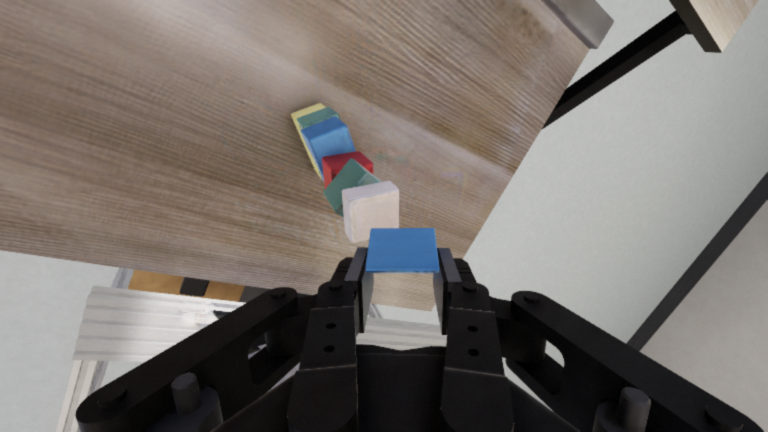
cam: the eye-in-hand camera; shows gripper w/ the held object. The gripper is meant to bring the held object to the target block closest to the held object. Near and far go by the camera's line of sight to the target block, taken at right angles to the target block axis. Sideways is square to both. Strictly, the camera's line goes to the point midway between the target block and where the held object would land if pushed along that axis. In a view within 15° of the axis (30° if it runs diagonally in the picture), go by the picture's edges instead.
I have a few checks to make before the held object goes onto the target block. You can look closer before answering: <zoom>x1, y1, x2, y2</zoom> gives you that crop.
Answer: <zoom>300, 160, 460, 320</zoom>
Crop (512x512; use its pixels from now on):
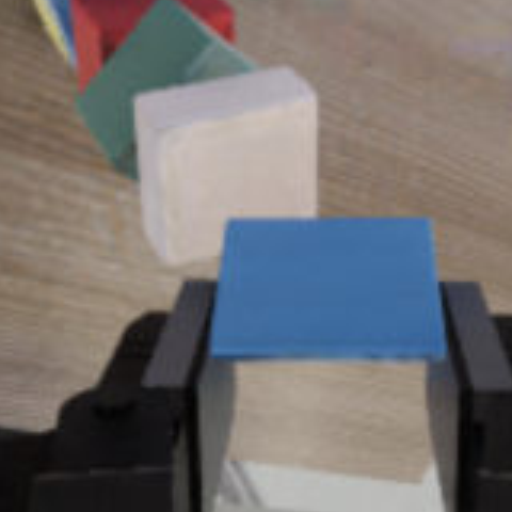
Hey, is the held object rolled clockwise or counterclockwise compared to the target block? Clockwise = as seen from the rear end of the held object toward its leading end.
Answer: Counterclockwise
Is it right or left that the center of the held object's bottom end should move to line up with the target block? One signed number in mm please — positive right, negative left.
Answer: -0.2
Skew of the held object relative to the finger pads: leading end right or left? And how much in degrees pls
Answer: 0 degrees
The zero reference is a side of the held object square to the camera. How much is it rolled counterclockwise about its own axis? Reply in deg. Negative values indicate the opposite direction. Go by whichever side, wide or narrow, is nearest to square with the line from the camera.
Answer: 2
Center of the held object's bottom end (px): (330, 288)
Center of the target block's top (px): (242, 183)
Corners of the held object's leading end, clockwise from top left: (227, 213), (431, 211), (425, 357), (239, 357)
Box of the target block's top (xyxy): [154, 94, 320, 271]
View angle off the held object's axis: 40 degrees
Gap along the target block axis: 36.2 mm
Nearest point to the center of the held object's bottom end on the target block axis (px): (329, 289)
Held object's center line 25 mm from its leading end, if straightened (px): (411, 387)
